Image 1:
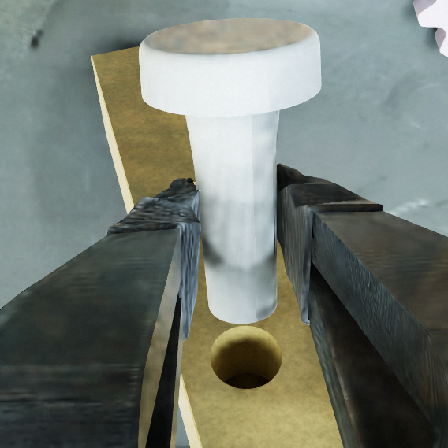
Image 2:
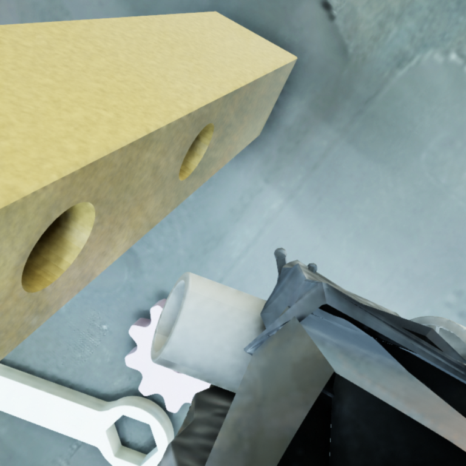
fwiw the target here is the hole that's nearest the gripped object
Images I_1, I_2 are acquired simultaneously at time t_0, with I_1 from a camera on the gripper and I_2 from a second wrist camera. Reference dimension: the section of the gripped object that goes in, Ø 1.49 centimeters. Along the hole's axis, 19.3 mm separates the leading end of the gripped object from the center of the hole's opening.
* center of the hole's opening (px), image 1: (245, 356)
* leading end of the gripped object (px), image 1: (242, 305)
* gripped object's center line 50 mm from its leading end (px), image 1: (229, 65)
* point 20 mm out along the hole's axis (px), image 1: (243, 301)
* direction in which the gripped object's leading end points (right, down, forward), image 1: [0.06, 0.93, 0.35]
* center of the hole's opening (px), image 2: (61, 247)
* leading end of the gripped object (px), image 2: (168, 315)
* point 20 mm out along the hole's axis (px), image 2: (173, 318)
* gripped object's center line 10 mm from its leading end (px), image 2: (229, 337)
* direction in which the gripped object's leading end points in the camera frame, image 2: [-0.88, -0.39, -0.26]
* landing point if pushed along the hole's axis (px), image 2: (60, 246)
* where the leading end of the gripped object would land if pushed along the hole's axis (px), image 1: (244, 357)

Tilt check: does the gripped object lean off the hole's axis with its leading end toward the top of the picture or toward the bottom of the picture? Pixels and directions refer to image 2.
down

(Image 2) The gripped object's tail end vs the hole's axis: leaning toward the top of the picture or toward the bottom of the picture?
up

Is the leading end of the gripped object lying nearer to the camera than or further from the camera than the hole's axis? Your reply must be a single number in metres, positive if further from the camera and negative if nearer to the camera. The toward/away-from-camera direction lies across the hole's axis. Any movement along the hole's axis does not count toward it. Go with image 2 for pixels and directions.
-0.0005

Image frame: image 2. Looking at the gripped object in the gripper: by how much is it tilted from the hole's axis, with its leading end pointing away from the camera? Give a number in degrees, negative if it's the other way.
-17.8

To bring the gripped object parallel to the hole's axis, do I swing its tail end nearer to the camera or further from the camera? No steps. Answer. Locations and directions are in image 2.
nearer

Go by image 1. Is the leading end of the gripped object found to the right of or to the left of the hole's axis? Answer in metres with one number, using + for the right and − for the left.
-0.0002

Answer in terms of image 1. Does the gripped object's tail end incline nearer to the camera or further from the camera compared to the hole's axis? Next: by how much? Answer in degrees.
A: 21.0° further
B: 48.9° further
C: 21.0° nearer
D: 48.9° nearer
A

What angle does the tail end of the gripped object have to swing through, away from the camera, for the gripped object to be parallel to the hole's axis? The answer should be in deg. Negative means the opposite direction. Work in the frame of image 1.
-21.0
